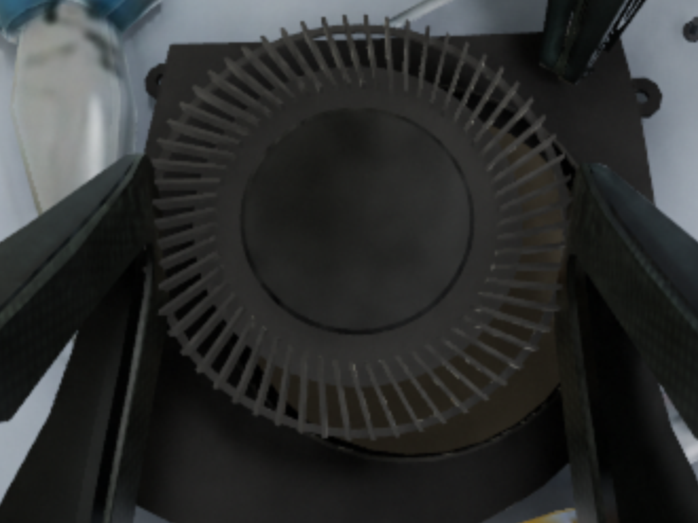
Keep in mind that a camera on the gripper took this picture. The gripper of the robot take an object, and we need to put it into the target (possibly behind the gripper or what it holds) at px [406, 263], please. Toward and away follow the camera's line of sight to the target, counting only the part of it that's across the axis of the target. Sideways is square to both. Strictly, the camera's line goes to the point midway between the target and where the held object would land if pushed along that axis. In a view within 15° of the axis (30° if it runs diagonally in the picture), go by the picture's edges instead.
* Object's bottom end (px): (357, 223)
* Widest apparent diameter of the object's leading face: 422 px
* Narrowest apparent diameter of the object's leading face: 408 px
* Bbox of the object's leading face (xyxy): [148, 26, 569, 437]
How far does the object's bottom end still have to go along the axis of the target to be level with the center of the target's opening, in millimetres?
Can't tell exactly from nearly end-on: probably 11 to 24 mm. A side view would help.
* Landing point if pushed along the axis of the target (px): (374, 248)
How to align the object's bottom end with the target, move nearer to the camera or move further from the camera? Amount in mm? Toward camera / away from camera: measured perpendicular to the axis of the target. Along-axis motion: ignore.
4.7 mm nearer
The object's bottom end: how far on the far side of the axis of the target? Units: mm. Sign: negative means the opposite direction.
4.7
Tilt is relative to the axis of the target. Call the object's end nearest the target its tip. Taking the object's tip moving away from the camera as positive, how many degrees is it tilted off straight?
10°
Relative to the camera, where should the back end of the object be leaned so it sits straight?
Away from the camera
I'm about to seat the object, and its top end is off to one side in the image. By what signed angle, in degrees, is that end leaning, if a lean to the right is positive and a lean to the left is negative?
4°
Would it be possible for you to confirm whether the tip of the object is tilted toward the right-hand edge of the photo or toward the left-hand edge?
It is tilted toward the left-hand edge.
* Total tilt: 11°
